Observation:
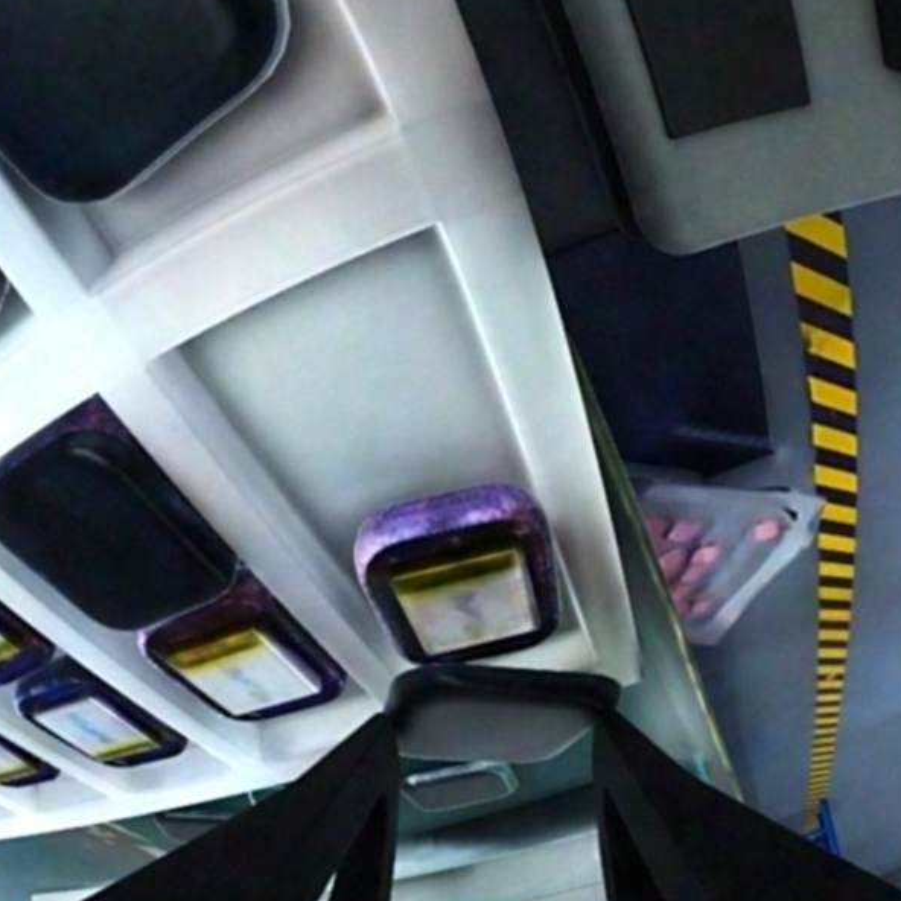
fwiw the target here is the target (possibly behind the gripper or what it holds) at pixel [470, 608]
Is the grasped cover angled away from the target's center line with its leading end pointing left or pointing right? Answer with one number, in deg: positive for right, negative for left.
+8.0
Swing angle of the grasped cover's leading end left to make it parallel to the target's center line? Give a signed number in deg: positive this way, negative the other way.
+8.0
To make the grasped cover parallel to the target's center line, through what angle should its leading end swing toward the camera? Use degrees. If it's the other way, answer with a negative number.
-9.6
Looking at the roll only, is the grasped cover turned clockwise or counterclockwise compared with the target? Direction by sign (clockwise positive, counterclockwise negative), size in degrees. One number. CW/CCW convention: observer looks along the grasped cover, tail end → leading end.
+24.3
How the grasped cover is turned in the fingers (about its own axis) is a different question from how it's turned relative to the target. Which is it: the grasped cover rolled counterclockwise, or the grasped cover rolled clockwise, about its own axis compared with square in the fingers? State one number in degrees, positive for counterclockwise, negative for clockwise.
-16.0
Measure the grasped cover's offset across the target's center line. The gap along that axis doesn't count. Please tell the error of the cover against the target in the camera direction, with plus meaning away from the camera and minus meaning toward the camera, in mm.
-3.3 mm
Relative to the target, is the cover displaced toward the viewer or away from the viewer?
Toward the viewer
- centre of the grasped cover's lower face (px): (490, 714)
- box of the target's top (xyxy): [385, 547, 542, 659]
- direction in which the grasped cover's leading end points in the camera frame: [-0.02, -0.86, 0.50]
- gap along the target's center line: 26.8 mm
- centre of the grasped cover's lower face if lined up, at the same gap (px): (489, 723)
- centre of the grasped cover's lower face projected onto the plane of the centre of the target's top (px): (470, 598)
